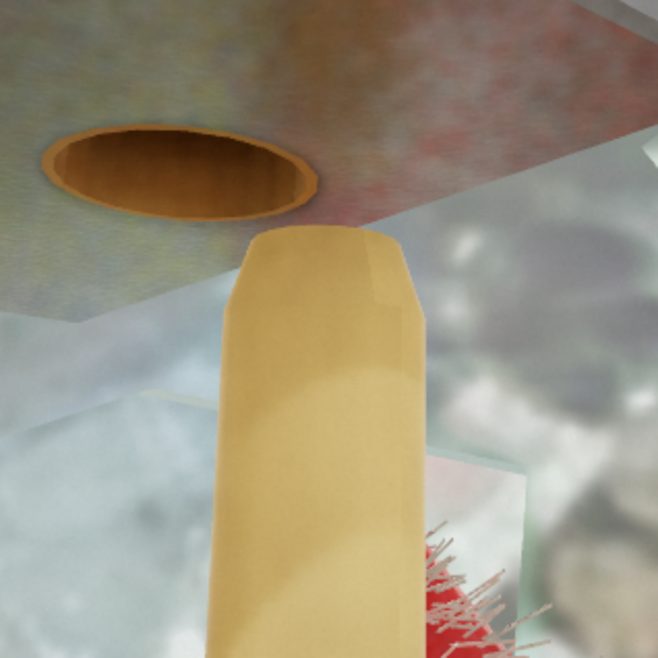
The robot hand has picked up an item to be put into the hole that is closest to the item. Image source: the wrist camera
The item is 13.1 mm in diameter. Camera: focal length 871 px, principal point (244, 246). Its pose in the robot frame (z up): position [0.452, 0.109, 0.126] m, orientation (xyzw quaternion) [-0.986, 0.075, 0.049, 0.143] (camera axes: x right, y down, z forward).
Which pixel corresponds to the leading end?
(325, 246)
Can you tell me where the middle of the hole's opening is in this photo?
(181, 180)
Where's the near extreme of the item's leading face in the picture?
(333, 222)
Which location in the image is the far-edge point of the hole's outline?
(188, 218)
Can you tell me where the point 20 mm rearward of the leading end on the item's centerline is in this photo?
(317, 560)
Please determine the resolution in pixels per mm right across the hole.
14.6
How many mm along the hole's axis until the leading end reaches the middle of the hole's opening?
4.1 mm
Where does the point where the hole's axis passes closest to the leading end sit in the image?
(176, 237)
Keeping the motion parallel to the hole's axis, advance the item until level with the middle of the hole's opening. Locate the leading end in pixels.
(326, 189)
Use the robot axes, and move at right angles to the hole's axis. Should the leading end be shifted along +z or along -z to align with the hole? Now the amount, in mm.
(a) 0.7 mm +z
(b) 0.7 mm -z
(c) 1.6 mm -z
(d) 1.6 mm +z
d
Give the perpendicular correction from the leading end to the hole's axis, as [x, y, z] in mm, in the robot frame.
[-9.7, 1.8, 1.6]
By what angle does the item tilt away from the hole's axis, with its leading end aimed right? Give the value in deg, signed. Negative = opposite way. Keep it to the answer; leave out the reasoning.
-0.1
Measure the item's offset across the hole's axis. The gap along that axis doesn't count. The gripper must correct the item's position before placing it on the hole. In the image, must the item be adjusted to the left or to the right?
To the left
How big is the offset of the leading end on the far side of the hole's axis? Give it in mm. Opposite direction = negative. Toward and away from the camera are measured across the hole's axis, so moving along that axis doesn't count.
0.3
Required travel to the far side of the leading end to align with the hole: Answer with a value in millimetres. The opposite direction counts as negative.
-0.3
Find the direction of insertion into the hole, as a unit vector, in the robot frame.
[0.19, 0.98, 0.00]
